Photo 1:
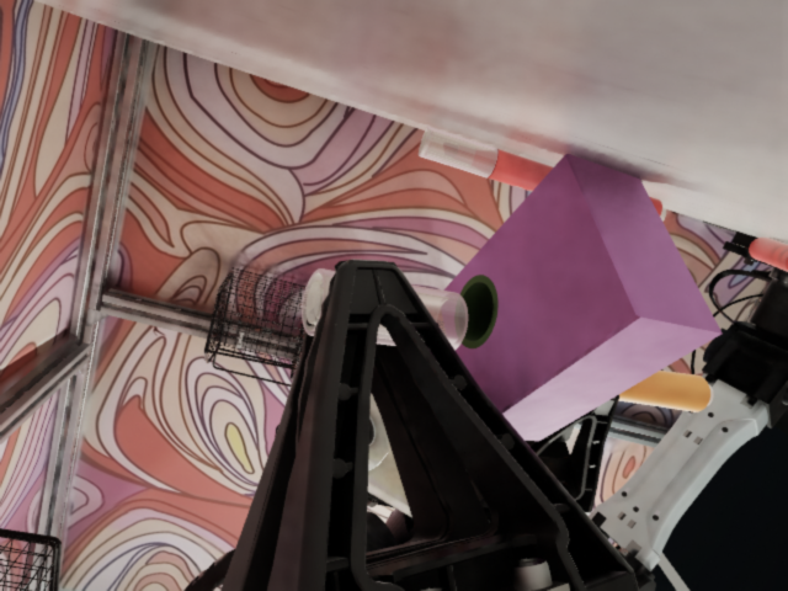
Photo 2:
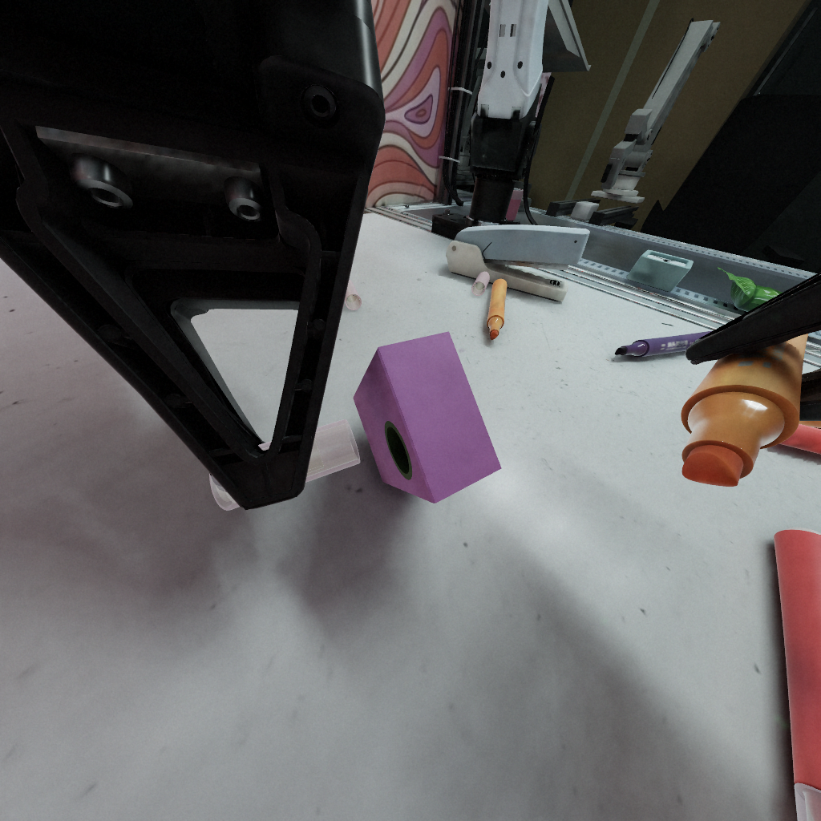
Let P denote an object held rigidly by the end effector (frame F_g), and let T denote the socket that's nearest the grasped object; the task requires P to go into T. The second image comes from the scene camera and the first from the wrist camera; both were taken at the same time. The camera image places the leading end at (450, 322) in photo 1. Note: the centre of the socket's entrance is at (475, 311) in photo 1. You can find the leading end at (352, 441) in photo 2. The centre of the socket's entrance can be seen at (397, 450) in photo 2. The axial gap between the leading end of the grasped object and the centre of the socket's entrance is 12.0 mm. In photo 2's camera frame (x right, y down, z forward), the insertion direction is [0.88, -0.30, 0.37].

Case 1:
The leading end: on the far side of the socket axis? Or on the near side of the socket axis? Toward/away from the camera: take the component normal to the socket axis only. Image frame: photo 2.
Far side

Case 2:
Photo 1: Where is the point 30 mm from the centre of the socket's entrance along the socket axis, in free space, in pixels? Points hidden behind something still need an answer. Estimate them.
(375, 294)

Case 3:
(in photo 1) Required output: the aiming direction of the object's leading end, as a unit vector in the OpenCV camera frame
[0.88, 0.15, 0.45]

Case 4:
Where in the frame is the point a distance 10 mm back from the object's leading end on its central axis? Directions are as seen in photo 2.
(321, 451)

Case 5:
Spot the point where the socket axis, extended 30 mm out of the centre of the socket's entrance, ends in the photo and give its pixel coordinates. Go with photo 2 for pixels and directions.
(302, 488)

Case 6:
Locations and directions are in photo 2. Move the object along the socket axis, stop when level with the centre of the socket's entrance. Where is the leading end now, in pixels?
(386, 428)

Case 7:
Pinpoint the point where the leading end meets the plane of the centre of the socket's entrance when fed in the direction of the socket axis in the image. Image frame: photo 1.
(489, 328)
